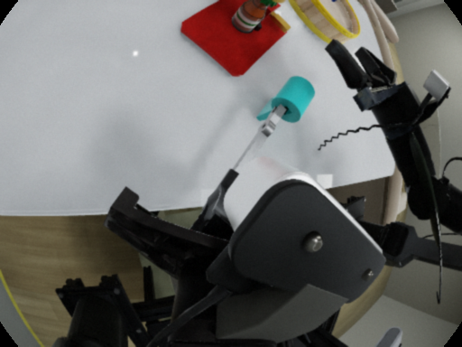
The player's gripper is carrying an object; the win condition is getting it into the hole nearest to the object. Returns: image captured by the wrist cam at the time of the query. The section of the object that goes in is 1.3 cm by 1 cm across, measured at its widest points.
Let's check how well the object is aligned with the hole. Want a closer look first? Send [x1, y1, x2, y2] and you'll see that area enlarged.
[220, 70, 320, 170]
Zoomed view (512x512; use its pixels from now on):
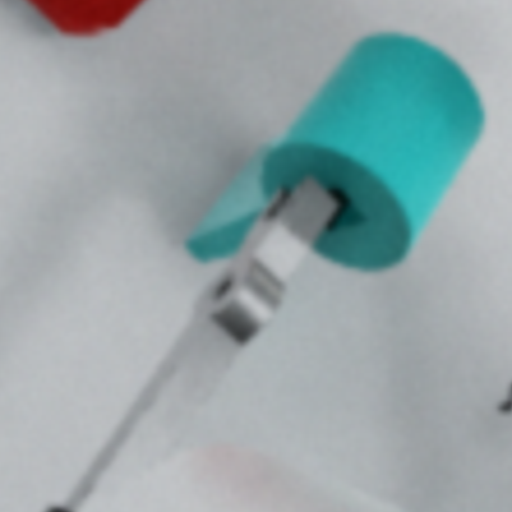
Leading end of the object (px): (310, 195)
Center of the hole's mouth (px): (333, 209)
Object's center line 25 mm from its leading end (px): (256, 274)
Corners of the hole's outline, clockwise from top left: (300, 198), (338, 186), (367, 221), (329, 232)
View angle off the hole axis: 53 degrees
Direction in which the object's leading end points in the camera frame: [0.57, -0.82, 0.10]
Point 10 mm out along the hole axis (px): (313, 237)
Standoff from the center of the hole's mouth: 0.002 m
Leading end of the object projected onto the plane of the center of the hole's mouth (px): (314, 189)
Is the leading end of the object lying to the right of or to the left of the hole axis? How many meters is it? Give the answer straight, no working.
0.006 m left
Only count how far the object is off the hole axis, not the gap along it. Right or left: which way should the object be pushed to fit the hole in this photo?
It should be pushed to the right.
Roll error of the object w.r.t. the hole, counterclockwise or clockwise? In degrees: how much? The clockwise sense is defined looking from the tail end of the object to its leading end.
Hard to tell from this view: probably between 23 degrees clockwise and 10 degrees counterclockwise. I'd look again from closer, or from another side.
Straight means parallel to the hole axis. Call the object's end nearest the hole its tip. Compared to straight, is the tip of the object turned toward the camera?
Yes
